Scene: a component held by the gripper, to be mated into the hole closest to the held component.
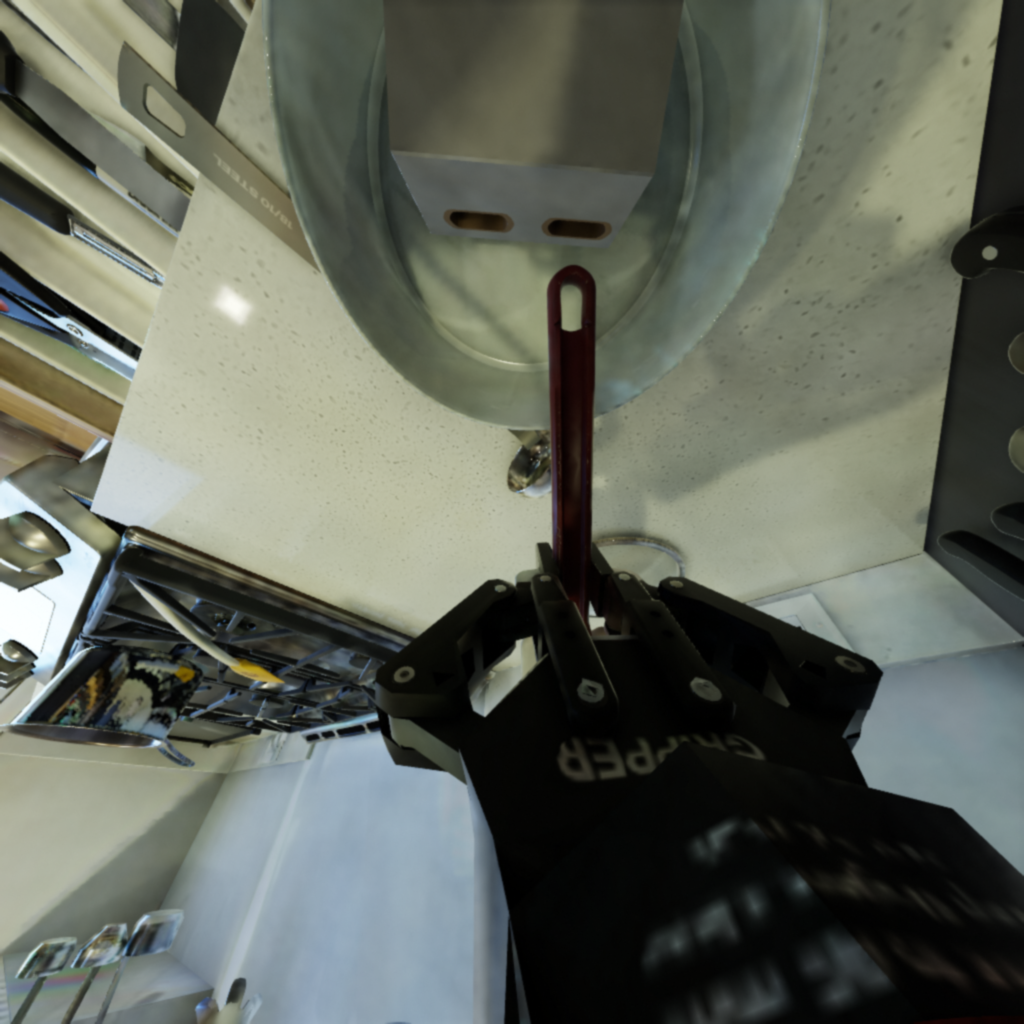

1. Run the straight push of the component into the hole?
No. Tilt the component's back end 7 degrees left and 9 degrees to the far side, pivoting on its leading end. Then guide it straight in.
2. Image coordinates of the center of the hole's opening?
(576, 229)
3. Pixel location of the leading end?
(571, 267)
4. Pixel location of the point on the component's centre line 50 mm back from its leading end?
(571, 395)
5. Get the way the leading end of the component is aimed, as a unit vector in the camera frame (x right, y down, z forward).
[-0.03, -0.98, -0.17]
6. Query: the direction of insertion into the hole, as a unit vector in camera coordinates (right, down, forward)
[0.07, -0.94, -0.33]
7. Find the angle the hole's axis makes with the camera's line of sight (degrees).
67 degrees
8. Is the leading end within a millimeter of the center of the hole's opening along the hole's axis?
No
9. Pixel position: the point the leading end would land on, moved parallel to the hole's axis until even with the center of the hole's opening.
(575, 229)
